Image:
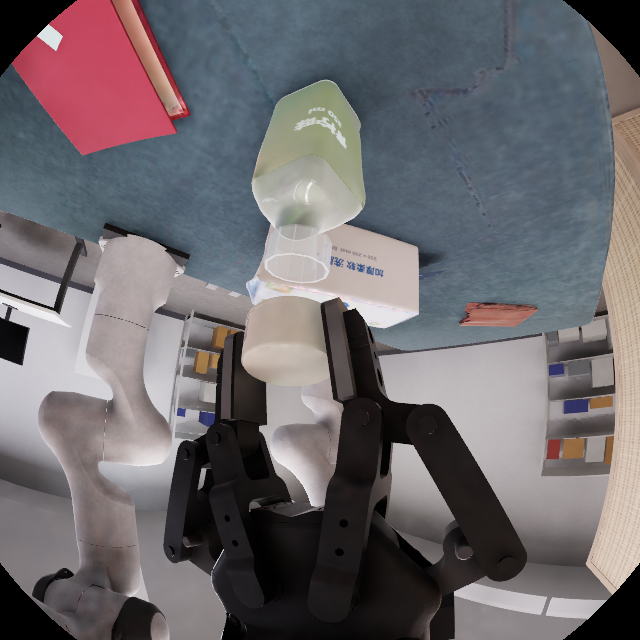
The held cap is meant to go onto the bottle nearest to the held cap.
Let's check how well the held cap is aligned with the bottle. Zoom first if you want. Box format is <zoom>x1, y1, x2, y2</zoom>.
<zoom>190, 150, 410, 370</zoom>
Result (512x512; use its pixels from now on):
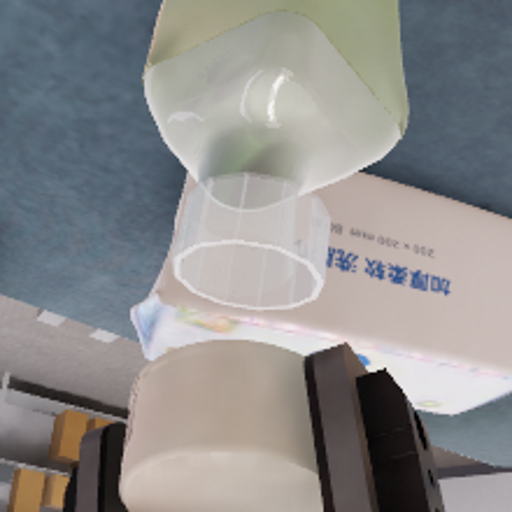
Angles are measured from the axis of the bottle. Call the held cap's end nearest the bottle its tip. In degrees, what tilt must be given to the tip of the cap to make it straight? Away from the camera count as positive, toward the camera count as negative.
-21°
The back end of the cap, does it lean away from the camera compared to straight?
No
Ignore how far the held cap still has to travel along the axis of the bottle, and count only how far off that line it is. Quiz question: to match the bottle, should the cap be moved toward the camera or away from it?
Away from it
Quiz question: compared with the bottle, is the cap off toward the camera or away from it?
Toward it
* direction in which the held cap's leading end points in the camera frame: [-0.02, -0.80, 0.59]
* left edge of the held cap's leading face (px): [130, 400]
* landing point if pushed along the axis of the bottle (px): [257, 255]
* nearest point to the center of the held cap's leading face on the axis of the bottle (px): [226, 422]
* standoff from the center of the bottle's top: 31.8 mm
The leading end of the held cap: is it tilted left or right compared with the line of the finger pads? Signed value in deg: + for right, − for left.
2
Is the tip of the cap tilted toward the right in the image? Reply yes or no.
no
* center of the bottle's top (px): [247, 278]
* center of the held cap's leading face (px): [236, 409]
